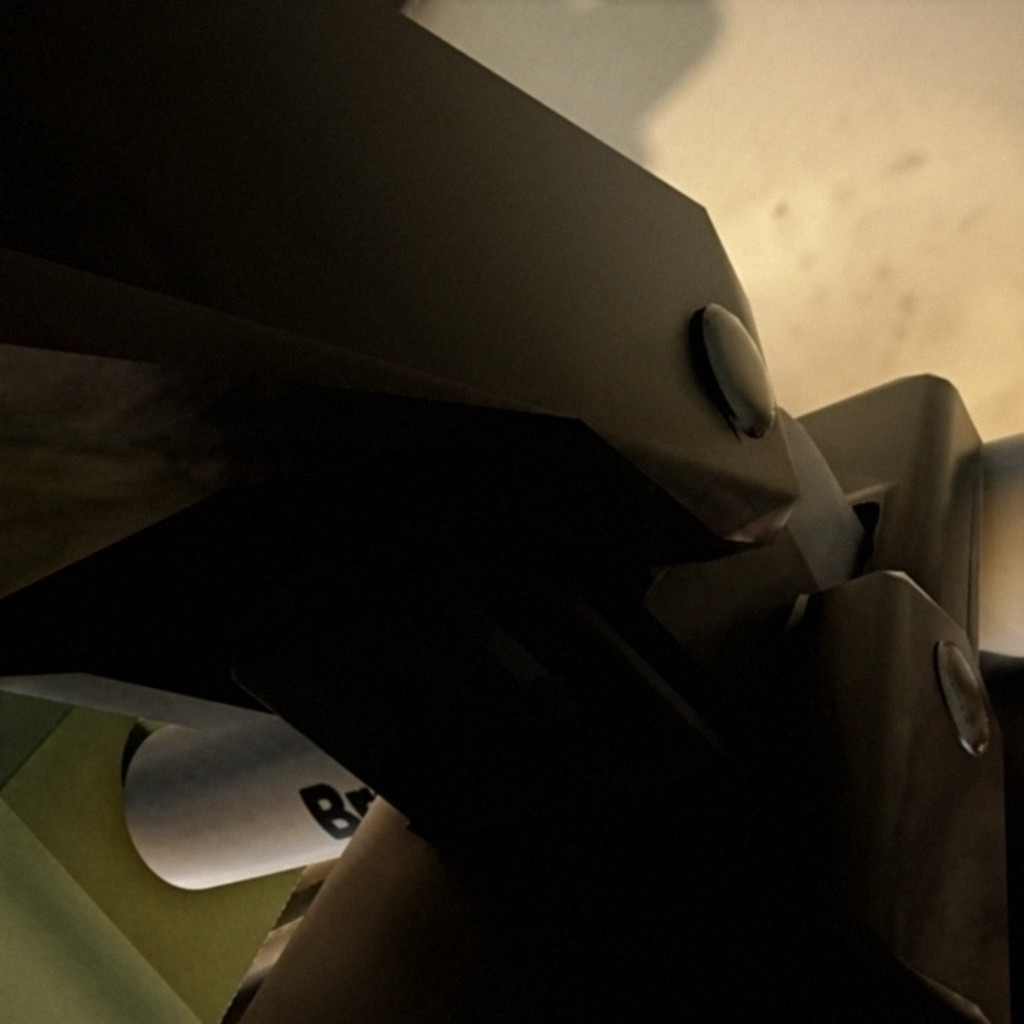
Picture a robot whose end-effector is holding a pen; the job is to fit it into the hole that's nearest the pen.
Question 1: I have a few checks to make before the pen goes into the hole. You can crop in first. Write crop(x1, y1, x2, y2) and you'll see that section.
crop(0, 524, 500, 1024)
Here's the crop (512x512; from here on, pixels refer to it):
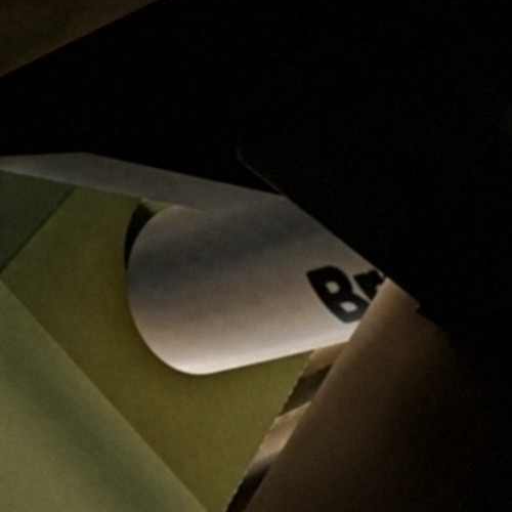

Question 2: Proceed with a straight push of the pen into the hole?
No. Move the pen 3 mm up in the image and 8 mm away from the camera. Then slide it straight in.
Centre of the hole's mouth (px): (192, 261)
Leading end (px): (196, 287)
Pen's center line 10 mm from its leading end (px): (261, 267)
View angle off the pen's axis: 42°
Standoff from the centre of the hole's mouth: 8 mm
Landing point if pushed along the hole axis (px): (144, 302)
